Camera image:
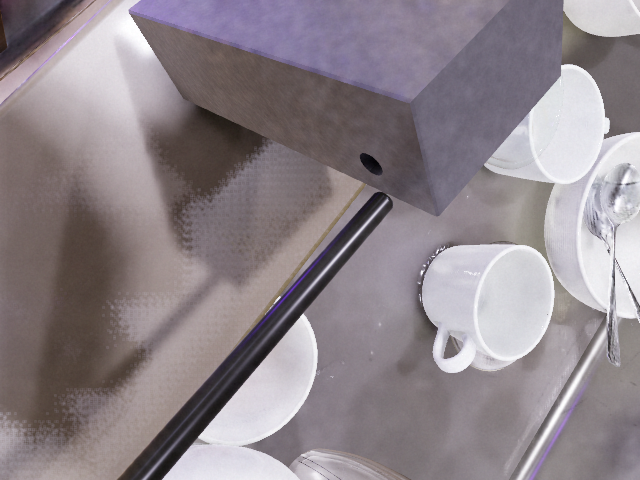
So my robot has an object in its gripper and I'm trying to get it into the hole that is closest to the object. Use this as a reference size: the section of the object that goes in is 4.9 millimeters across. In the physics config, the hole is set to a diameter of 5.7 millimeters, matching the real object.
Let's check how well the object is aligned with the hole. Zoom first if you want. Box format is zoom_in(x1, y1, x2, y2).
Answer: zoom_in(290, 100, 470, 280)
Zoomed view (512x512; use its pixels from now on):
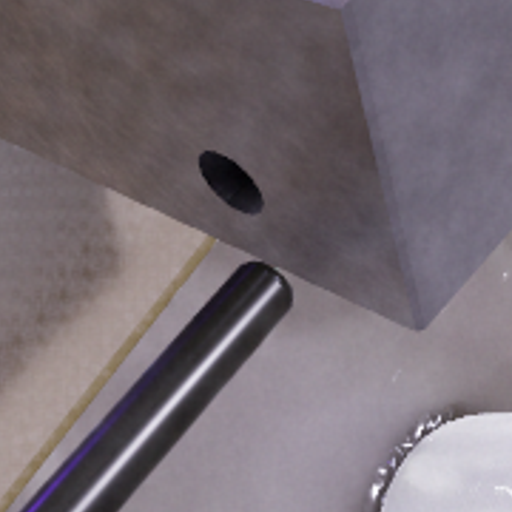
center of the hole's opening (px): (230, 183)
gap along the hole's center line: 3 mm
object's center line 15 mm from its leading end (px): (132, 439)
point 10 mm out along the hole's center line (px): (135, 282)
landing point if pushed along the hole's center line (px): (300, 249)
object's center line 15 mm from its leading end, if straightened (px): (129, 434)
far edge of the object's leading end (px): (263, 287)
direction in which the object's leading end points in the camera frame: [0.64, -0.72, 0.26]

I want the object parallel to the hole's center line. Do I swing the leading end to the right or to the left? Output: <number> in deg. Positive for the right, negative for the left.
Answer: +1
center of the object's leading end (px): (273, 278)
